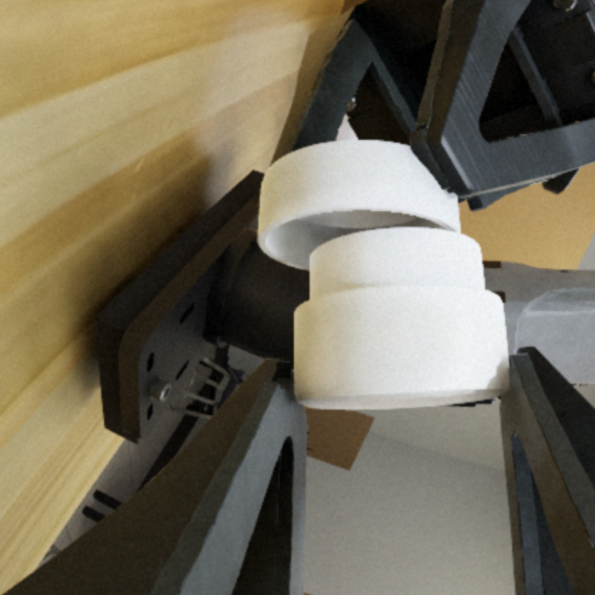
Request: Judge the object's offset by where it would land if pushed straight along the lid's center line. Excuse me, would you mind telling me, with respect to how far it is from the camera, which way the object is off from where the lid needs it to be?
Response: Too far from the camera

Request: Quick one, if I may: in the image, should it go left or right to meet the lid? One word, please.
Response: left

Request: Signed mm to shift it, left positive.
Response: 6.0 mm

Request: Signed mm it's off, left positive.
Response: -6.0 mm
